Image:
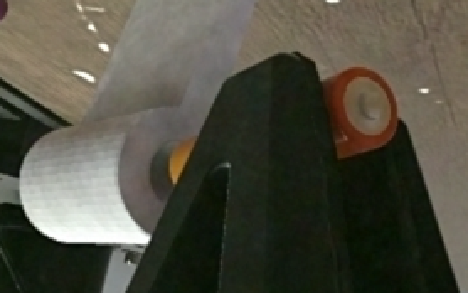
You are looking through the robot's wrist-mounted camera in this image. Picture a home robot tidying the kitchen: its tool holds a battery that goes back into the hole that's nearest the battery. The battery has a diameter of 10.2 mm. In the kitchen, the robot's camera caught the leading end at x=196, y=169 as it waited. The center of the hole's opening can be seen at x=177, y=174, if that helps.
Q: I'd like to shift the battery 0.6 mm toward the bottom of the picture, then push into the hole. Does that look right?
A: No. Swing the battery's back end 7 degrees toward the bottom of the picture and 5 degrees away from the viewer, pivoting on its leading end. Then make that move, and push it straight in.
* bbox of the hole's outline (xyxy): [149, 141, 204, 207]
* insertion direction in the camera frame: [-0.62, 0.10, 0.77]
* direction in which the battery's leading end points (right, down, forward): [-0.54, 0.22, 0.81]
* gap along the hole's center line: 5.1 mm
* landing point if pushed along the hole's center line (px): x=178, y=171
